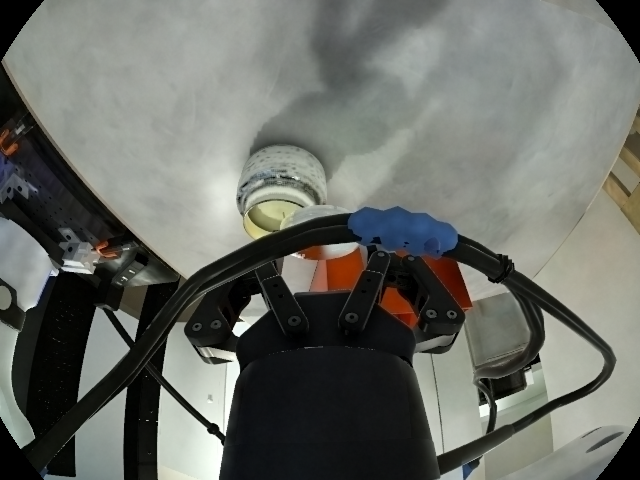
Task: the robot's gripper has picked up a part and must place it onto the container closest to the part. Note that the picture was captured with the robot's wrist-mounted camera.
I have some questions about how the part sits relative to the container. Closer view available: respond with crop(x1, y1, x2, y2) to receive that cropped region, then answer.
crop(190, 60, 440, 310)
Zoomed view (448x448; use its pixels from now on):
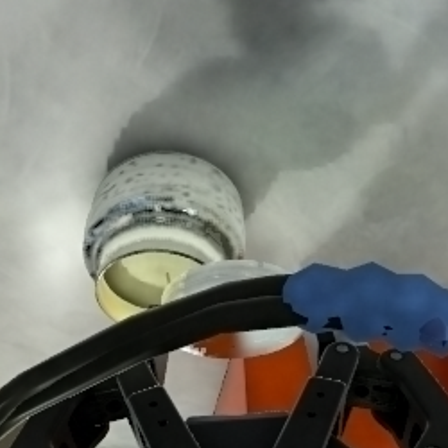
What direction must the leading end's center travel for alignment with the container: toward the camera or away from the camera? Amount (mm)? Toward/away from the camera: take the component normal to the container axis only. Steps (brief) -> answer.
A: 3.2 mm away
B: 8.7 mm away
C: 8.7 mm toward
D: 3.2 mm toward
Leading end at (234, 302), container at (159, 297)
Gap along the axis ≈ 4.8 mm
Pushed straight on, it lands at (233, 294)
Its miss has a component of 4.6 px toward the camera
Scale that way ≈ 1.46 px/mm
Offset = 4.6 / 1.46 = 3.2 mm
Answer: A
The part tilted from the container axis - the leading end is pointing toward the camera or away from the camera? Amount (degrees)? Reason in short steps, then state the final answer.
Leading end at (234, 302)
10 mm back along its center line: (235, 322)
If it were straight, that would be at (234, 321)
The difference has a component of 1.9 px away from the camera
At about 1.43 px/mm, that's 1.9 / 1.43 = 1.3 mm
Its tail end leans asin(1.3 / 10) = 7° that way, so its leading end points toward the camera
Answer: 7° toward
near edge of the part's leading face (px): (240, 258)
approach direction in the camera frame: [-0.04, -0.80, 0.60]
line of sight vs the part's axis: 58°
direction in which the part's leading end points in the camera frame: [-0.04, -0.87, 0.49]
